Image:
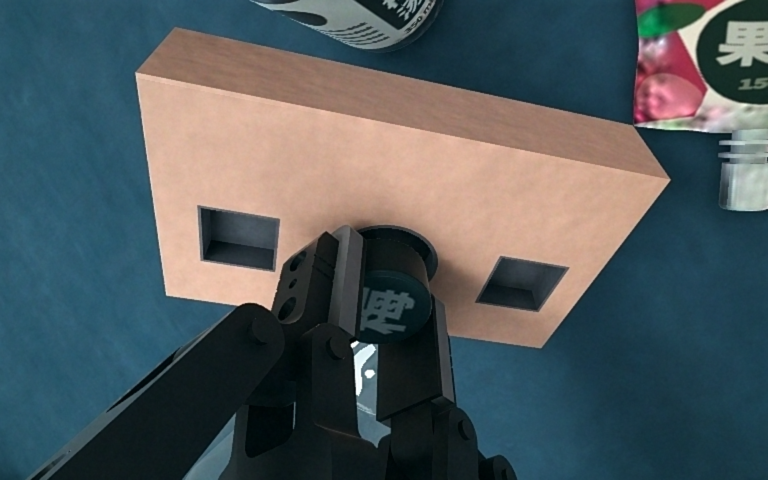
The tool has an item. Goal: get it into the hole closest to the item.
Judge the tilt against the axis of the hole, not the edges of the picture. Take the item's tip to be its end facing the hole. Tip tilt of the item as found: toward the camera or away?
As found, the tip is tilted 5° away from the camera.
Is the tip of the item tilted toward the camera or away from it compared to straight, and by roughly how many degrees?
Away from the camera, 5°
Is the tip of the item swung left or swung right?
It's swung left.
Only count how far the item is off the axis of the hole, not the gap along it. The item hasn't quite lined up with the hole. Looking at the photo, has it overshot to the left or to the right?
It has overshot to the left.
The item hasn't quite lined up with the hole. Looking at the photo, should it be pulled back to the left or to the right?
It should be pulled back to the right.
